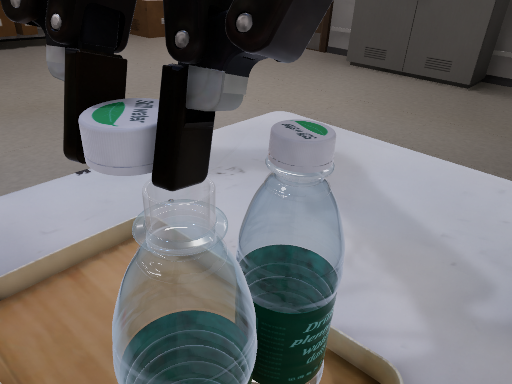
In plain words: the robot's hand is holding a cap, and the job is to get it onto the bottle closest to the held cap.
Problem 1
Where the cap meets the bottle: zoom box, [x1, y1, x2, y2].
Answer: [0, 50, 260, 310]
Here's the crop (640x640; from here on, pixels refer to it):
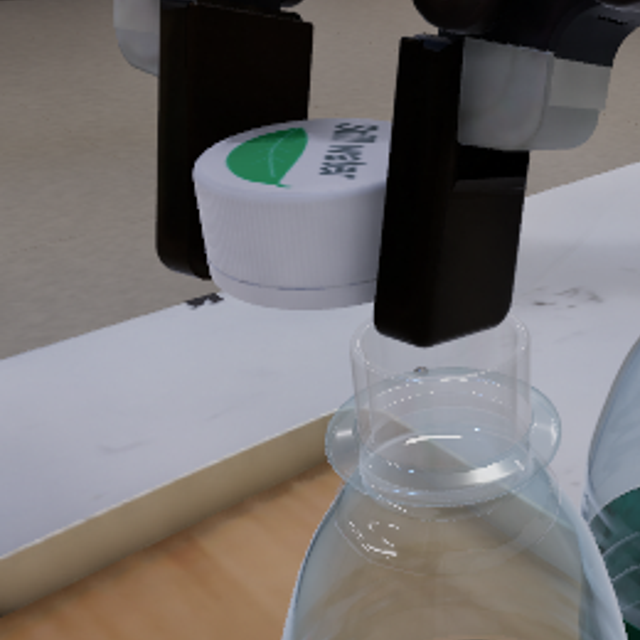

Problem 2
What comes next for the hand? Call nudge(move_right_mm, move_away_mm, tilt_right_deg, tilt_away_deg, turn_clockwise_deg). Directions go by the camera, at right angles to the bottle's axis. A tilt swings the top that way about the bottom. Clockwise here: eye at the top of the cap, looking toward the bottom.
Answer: nudge(13.8, -8.0, 2, 1, 0)

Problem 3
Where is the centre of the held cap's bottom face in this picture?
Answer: (334, 256)

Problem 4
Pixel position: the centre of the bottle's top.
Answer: (441, 336)

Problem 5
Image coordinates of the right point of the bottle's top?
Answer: (530, 329)

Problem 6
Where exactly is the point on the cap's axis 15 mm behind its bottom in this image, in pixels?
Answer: (318, 154)

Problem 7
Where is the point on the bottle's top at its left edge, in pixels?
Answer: (348, 342)

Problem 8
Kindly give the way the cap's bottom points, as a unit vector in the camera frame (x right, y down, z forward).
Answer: [-0.01, 0.86, 0.51]

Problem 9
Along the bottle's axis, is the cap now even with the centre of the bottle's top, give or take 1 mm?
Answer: No

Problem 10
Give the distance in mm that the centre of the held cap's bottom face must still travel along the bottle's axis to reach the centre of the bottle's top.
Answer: 10 mm

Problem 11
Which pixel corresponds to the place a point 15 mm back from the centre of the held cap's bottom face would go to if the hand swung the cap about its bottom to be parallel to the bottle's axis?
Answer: (324, 153)

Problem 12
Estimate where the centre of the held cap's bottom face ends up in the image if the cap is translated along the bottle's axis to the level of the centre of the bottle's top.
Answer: (341, 317)

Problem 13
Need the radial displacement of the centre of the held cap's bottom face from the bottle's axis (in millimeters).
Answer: 16 mm
